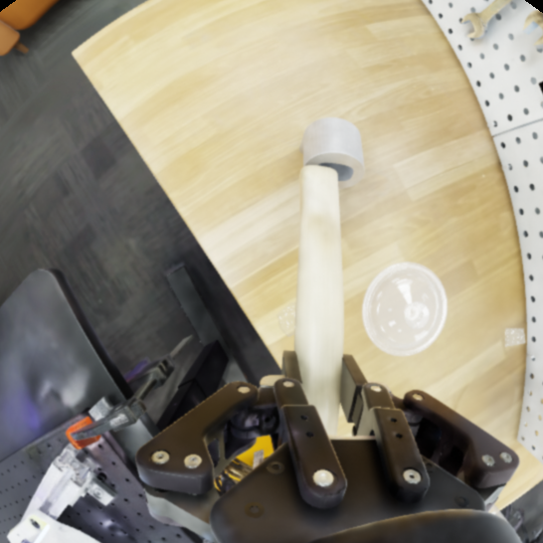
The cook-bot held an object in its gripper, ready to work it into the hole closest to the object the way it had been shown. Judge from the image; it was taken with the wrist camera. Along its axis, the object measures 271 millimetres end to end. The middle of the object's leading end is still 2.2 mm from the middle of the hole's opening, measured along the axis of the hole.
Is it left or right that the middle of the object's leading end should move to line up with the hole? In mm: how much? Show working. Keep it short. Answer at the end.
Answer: Leading end at (318, 173), hole at (334, 172)
Gap along the axis ≈ 2.2 mm
Pushed straight in, it lands at (318, 171)
Its miss has a component of 15.6 px left
Scale that way ≈ 1.36 px/mm
Offset = 15.6 / 1.36 = 11.5 mm
=> 11.5 mm right
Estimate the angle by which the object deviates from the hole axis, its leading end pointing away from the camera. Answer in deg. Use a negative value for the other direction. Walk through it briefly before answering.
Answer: Leading end at (318, 173)
50 mm back along its center line: (319, 226)
If it were straight, that would be at (318, 230)
The difference has a component of 3.3 px closer to the camera
At about 0.73 px/mm, that's 3.3 / 0.73 = 4.5 mm
Its tail end leans asin(4.5 / 50) = 5° that way, so its leading end points farther from the camera
=> 5
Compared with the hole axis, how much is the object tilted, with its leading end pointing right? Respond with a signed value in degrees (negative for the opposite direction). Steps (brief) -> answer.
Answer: Leading end at (318, 173)
50 mm back along its center line: (319, 226)
If it were straight, that would be at (318, 230)
The difference has a component of 1.1 px right
At about 1.52 px/mm, that's 1.1 / 1.52 = 0.7 mm
Its tail end leans asin(0.7 / 50) = 1° that way, so its leading end points left
=> -1
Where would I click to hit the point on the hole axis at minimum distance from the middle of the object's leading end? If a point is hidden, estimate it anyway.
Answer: (334, 174)
